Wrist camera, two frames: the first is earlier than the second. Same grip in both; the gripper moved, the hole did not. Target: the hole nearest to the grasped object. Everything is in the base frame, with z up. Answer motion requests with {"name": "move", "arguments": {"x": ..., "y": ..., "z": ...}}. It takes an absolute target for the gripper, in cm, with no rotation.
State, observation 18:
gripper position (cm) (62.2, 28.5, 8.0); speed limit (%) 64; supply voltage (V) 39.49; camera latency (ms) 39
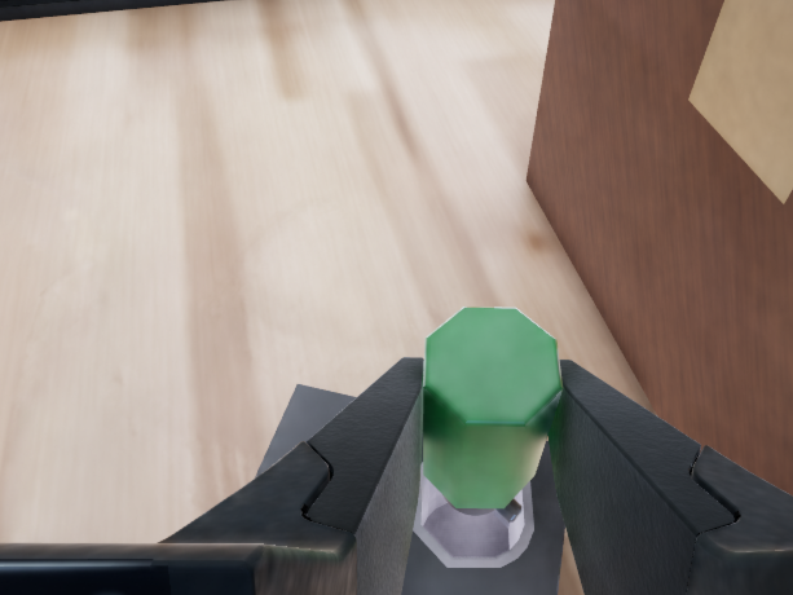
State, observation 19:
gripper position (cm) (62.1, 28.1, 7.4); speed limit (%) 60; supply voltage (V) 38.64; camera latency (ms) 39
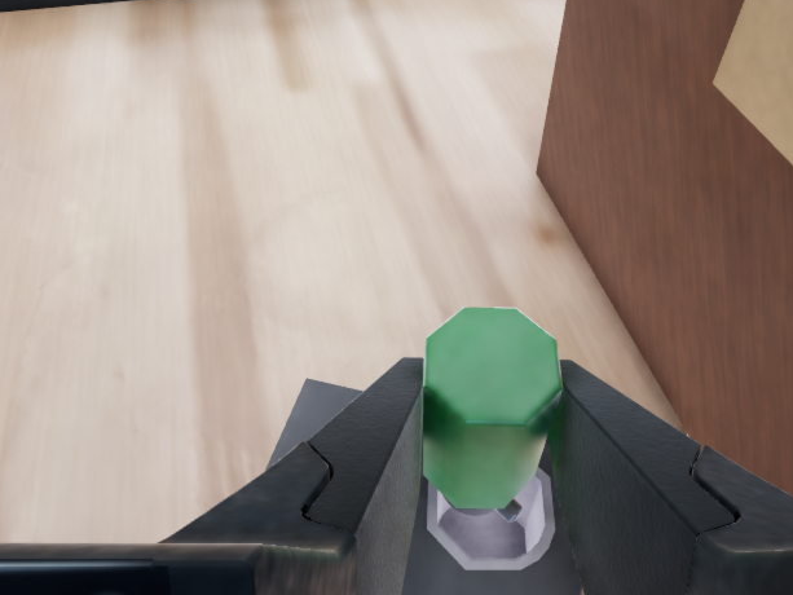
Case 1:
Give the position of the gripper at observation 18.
(62.2, 28.5, 8.0)
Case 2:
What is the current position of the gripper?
(62.1, 28.1, 7.4)
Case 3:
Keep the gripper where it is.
{"name": "move", "arguments": {"x": 62.1, "y": 28.1, "z": 7.4}}
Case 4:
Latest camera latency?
39 ms
